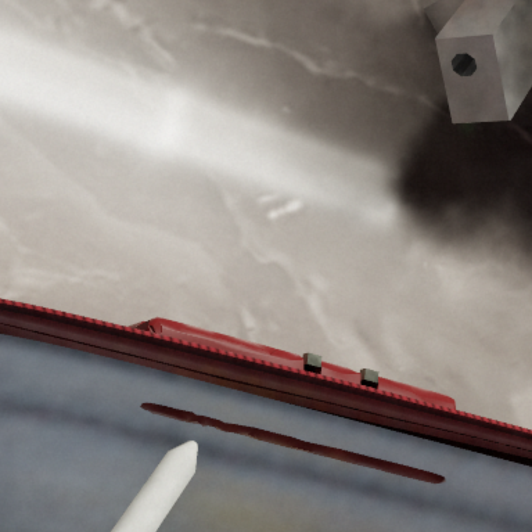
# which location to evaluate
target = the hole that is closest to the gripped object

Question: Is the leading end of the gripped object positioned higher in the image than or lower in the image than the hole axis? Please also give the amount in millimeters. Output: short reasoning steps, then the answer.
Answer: Leading end at (192, 444), hole at (464, 64)
Gap along the axis ≈ 183.5 mm
Pushed straight in, it lands at (477, 48)
Its miss has a component of 18.9 px toward the top of the picture
Scale that way ≈ 3.31 px/mm
Offset = 18.9 / 3.31 = 5.7 mm
So: higher, 5.7 mm
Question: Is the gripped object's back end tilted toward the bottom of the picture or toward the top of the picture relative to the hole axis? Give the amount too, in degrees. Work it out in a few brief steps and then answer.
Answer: Leading end at (192, 444)
20 mm back along its center line: (154, 500)
If it were straight, that would be at (144, 512)
The difference has a component of 14.3 px toward the top of the picture
At about 4.28 px/mm, that's 14.3 / 4.28 = 3.3 mm
Its back end leans asin(3.3 / 20) = 9° that way, so its leading end points toward the bottom of the picture
So: up, 9°
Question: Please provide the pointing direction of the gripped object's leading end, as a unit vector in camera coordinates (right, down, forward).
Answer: [0.40, -0.34, 0.85]
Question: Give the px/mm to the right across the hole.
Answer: 3.7
